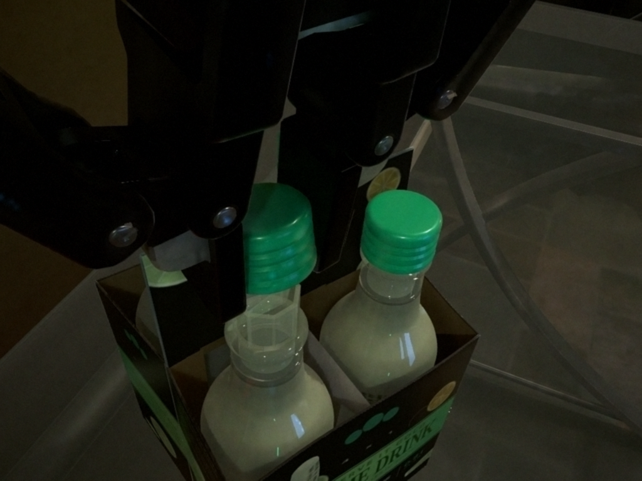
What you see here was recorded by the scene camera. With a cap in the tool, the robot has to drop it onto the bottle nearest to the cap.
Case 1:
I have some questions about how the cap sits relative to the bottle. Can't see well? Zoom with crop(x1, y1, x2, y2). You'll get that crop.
crop(150, 150, 390, 390)
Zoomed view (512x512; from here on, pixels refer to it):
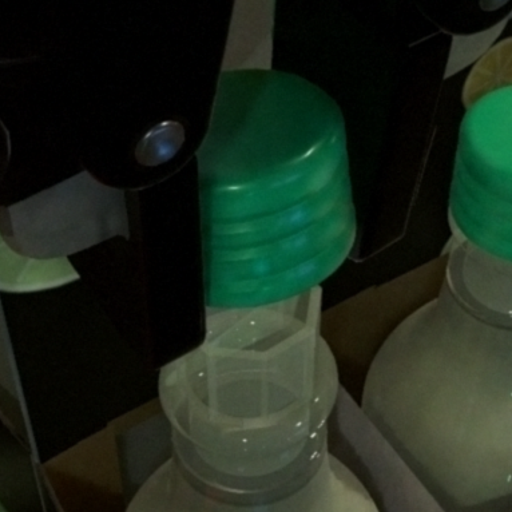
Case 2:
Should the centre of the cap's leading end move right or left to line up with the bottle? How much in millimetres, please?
0 mm
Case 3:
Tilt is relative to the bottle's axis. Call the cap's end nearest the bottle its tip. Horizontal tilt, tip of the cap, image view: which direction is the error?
Right
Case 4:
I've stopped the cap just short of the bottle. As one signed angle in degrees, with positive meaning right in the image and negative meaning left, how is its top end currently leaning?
-7°
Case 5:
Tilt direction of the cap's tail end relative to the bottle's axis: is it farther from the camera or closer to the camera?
Farther
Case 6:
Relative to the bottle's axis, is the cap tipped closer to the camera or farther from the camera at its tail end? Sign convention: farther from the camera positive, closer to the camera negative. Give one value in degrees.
9
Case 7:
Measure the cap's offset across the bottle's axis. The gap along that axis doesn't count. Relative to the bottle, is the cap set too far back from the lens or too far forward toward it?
Too far forward toward the lens, 6 mm.
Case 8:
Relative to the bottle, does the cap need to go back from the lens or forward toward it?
Back from the lens, 6 mm.
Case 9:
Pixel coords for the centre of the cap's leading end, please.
(250, 242)
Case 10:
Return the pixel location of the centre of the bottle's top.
(247, 302)
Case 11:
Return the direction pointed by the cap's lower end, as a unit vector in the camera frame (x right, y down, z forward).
[0.08, 0.82, 0.57]
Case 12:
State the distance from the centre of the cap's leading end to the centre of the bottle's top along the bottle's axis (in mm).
18
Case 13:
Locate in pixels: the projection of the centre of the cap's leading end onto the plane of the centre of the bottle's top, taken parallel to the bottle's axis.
(251, 338)
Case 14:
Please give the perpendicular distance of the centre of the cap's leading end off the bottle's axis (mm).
6
